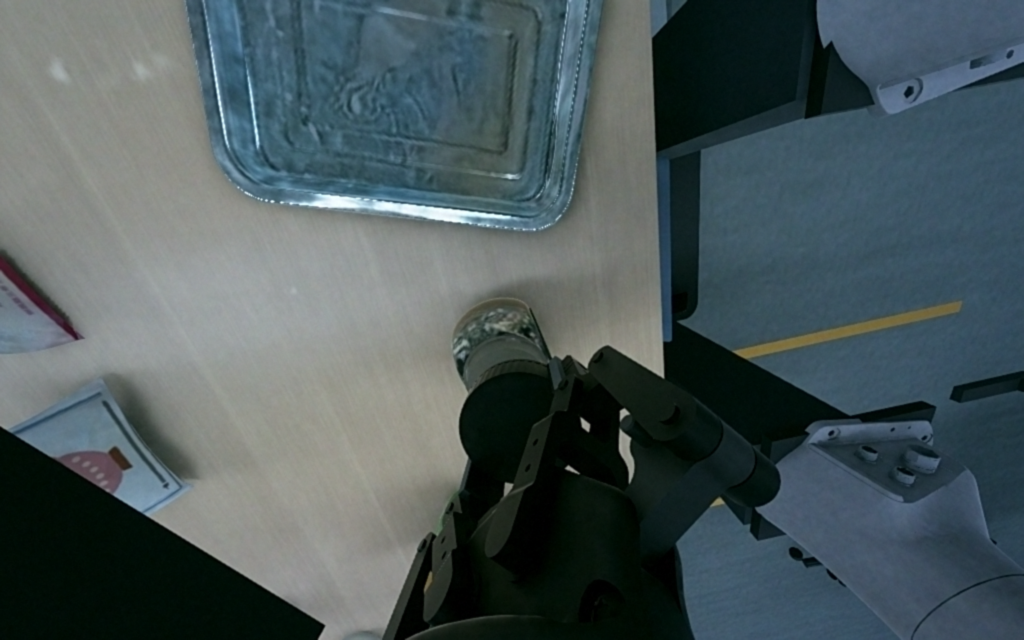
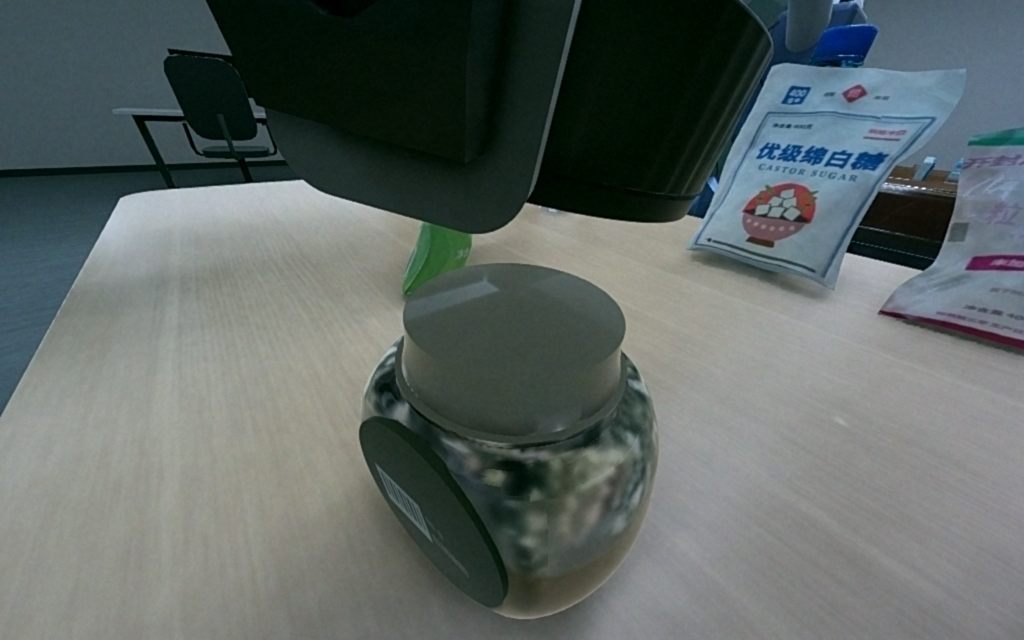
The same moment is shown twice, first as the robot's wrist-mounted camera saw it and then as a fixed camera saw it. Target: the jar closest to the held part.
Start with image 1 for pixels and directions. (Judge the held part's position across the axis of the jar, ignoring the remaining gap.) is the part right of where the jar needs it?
yes

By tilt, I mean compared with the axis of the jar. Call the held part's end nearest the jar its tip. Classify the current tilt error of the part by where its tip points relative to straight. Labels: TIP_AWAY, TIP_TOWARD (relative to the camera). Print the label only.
TIP_AWAY

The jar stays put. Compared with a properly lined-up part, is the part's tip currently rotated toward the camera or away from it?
The tip is rotated 9° away from the camera.

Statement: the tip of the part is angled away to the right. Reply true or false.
true

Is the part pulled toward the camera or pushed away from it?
pulled
